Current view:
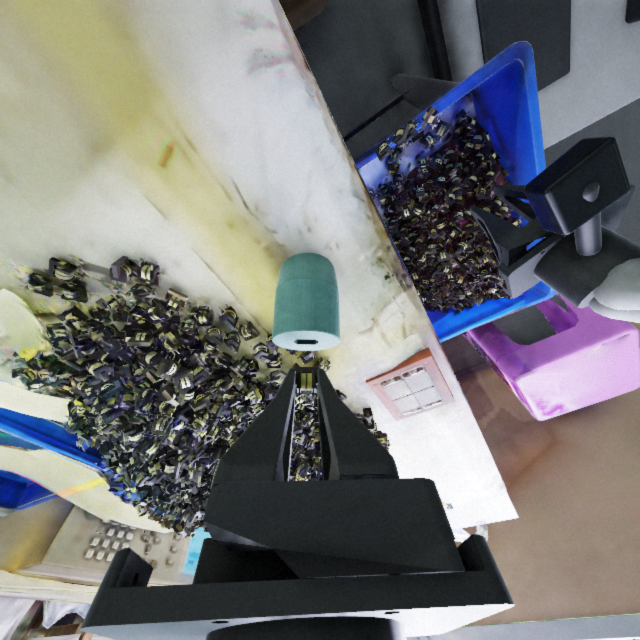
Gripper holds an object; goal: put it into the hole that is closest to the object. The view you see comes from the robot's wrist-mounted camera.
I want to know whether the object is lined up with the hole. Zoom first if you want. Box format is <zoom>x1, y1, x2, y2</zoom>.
<zoom>270, 320, 380, 430</zoom>
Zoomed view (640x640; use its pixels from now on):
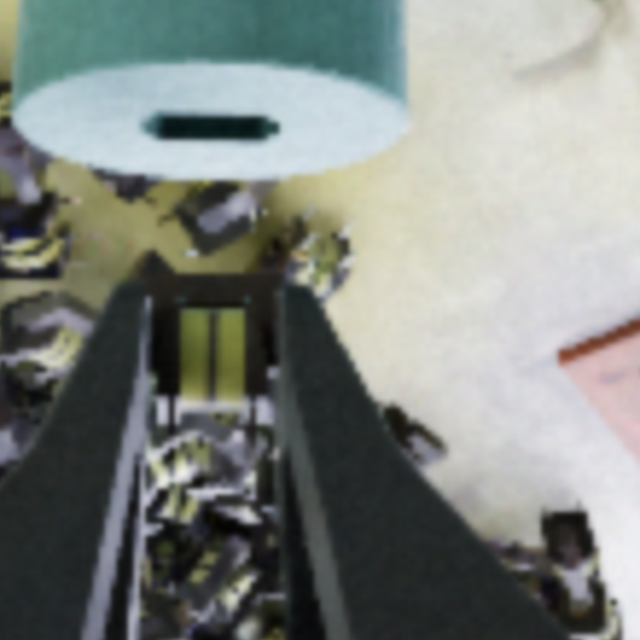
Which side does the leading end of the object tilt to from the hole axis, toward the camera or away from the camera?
Away
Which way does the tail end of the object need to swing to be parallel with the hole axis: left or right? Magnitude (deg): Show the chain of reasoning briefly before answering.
Leading end at (213, 278)
10 mm back along its center line: (212, 369)
If it were straight, that would be at (211, 372)
The difference has a component of 0.6 px right
At about 9.5 px/mm, that's 0.6 / 9.5 = 0.1 mm
Its tail end leans asin(0.1 / 10) = 1° that way, so its leading end points left
Answer: 1° left
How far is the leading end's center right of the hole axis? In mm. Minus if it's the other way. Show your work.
Leading end at (213, 278), hole at (210, 128)
Gap along the axis ≈ 17.5 mm
Pushed straight in, it lands at (217, 123)
Its miss has a component of 6.6 px right
Scale that way ≈ 8.84 px/mm
Offset = 6.6 / 8.84 = 0.7 mm
Answer: 0.7
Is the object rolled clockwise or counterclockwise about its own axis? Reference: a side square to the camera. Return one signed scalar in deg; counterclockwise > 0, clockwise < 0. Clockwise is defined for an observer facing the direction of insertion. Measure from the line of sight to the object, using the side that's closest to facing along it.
0
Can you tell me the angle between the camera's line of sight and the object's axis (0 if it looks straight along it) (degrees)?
70
